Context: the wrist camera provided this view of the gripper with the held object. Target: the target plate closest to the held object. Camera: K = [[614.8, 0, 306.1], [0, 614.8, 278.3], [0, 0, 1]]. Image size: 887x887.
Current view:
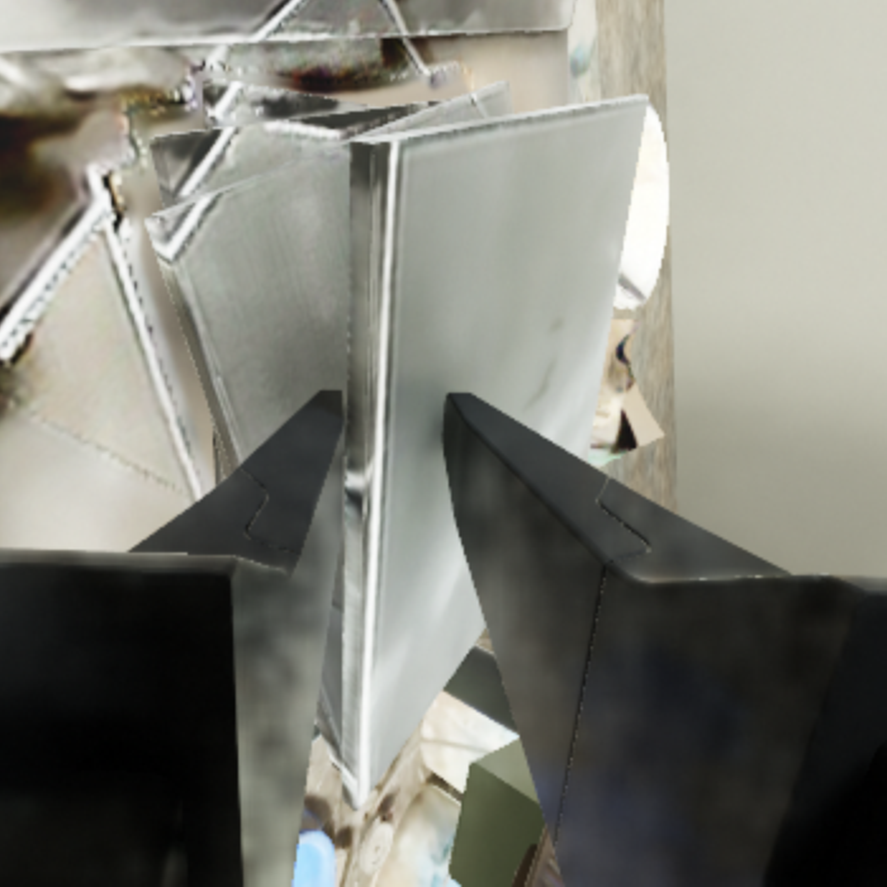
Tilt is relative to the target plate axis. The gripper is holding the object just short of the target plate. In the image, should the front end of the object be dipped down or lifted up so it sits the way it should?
down
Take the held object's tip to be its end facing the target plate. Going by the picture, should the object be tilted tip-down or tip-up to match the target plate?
tip-down
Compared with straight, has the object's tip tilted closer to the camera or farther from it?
Closer to the camera.
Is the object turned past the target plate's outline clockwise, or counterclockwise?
clockwise
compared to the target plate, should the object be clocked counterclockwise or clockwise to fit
counterclockwise
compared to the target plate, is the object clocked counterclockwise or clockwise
clockwise
